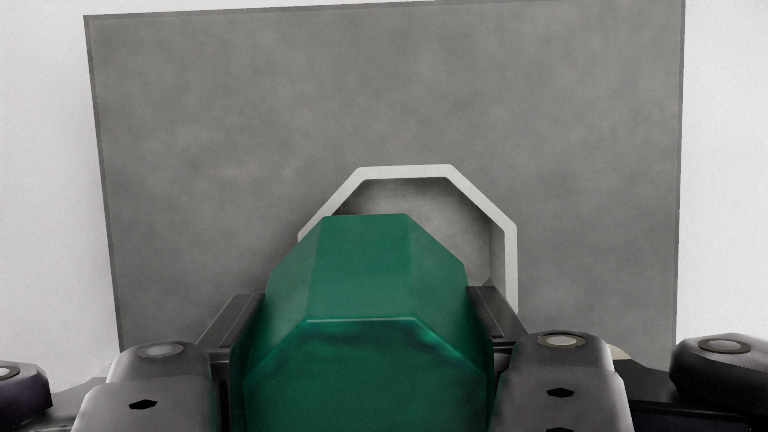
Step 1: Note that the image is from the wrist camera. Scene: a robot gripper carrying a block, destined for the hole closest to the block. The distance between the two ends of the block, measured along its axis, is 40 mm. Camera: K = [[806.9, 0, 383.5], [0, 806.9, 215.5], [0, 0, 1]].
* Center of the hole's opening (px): (408, 274)
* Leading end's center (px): (369, 302)
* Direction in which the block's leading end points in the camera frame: [0.00, -0.38, 0.93]
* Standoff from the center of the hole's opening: 5 mm
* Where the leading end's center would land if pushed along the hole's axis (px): (369, 294)
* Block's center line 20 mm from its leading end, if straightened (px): (367, 336)
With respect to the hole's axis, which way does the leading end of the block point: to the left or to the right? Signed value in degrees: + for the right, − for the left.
1
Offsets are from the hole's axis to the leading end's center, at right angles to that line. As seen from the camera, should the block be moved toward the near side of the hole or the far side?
near
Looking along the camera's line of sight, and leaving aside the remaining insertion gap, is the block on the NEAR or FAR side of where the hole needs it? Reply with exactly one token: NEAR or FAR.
FAR
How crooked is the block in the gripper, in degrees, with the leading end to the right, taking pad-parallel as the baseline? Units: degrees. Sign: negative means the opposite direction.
1
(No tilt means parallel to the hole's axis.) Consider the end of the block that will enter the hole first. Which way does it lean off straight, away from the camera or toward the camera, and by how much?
Toward the camera, 11°
